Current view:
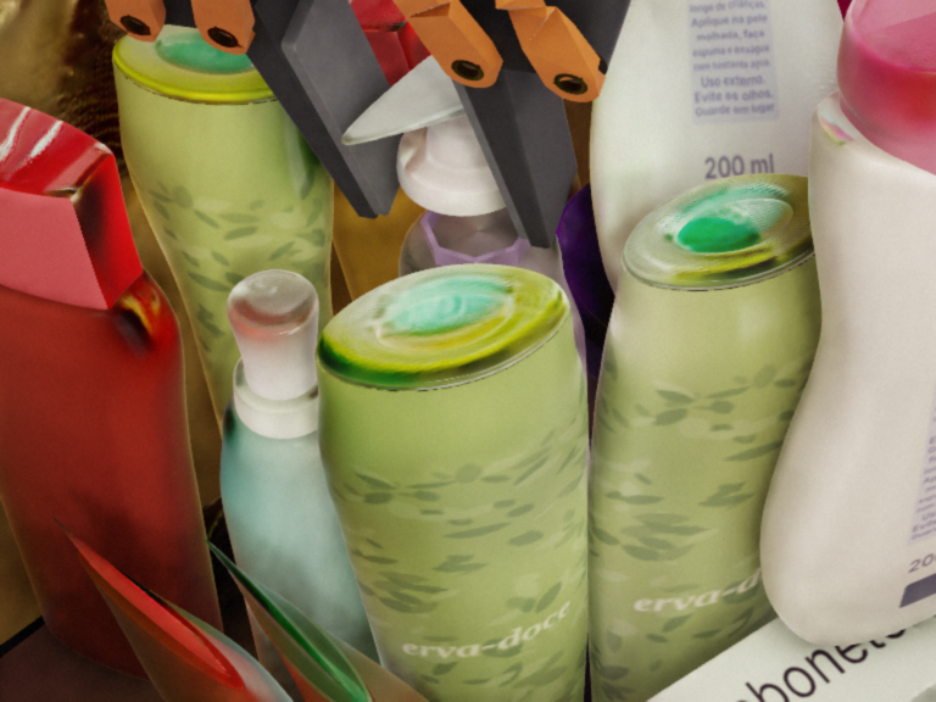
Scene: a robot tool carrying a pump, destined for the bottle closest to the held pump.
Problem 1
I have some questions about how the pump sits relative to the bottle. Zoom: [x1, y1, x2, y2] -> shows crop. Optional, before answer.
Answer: [300, 90, 580, 370]
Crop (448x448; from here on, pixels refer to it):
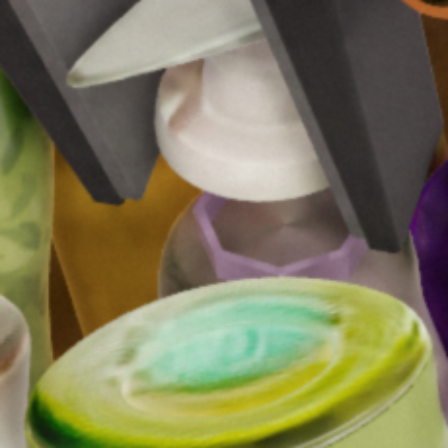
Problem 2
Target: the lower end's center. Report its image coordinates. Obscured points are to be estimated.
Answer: (268, 129)
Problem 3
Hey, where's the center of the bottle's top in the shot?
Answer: (285, 207)
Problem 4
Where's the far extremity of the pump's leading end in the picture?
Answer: (259, 56)
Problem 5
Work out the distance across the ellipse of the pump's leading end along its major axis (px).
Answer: 224 px
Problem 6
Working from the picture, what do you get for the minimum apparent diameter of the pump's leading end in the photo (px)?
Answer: 150 px
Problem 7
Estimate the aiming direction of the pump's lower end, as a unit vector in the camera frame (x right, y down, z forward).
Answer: [0.07, 0.67, 0.74]
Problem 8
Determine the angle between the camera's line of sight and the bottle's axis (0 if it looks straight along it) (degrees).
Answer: 45°
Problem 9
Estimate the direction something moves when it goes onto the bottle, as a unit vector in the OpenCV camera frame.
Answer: [0.09, 0.64, 0.76]
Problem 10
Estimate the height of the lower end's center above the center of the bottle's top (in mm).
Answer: 17.0 mm
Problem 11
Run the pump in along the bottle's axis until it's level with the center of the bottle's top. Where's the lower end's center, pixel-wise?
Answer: (278, 215)
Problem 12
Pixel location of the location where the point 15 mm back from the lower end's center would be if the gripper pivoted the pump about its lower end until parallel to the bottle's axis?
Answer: (258, 47)
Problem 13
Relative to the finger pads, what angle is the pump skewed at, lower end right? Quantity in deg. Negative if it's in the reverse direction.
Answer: -4
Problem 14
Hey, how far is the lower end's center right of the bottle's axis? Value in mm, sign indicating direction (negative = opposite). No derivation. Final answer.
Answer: -1.1
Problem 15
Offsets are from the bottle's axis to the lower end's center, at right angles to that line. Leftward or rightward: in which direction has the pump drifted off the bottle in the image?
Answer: Leftward
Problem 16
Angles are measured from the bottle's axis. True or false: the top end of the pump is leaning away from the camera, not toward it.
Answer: True
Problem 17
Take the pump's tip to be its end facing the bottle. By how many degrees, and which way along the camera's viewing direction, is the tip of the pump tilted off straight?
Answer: 2° toward the camera
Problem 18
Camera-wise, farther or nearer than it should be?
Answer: Nearer
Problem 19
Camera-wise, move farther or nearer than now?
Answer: Farther
